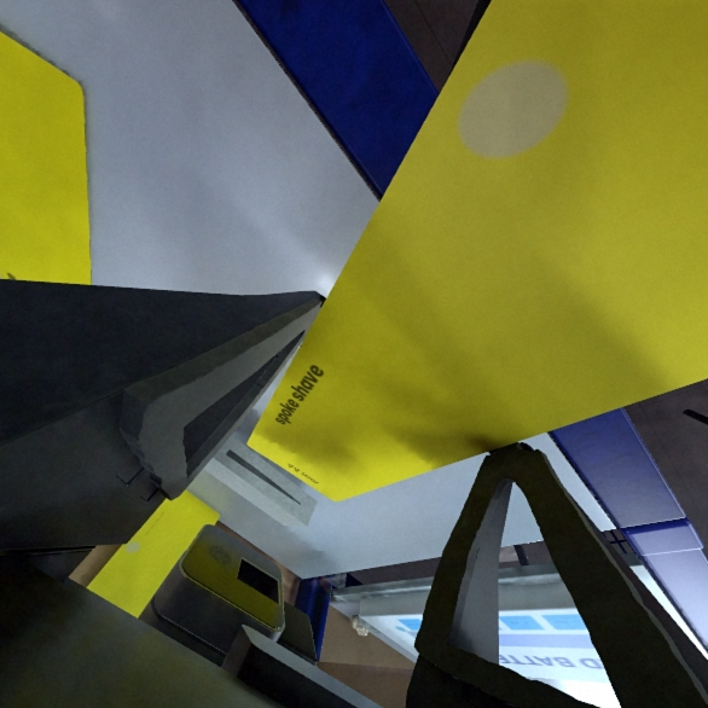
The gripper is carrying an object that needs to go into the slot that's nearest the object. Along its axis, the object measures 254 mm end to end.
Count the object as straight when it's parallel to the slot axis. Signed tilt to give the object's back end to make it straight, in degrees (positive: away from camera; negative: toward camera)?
+11.2°
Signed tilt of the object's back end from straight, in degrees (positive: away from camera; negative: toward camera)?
-11.2°
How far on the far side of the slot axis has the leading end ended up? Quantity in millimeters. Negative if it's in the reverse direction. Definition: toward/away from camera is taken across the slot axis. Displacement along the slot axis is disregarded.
-1.4
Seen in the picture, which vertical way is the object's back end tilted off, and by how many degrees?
Up, 8.7°
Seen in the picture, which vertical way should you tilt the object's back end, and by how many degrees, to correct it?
Down, 8.7°
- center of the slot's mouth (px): (266,478)
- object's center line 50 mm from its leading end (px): (319,452)
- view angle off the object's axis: 21.8°
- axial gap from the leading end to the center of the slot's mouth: 42.2 mm
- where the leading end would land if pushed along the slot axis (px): (265,479)
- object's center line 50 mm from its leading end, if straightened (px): (337,463)
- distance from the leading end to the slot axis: 1.5 mm
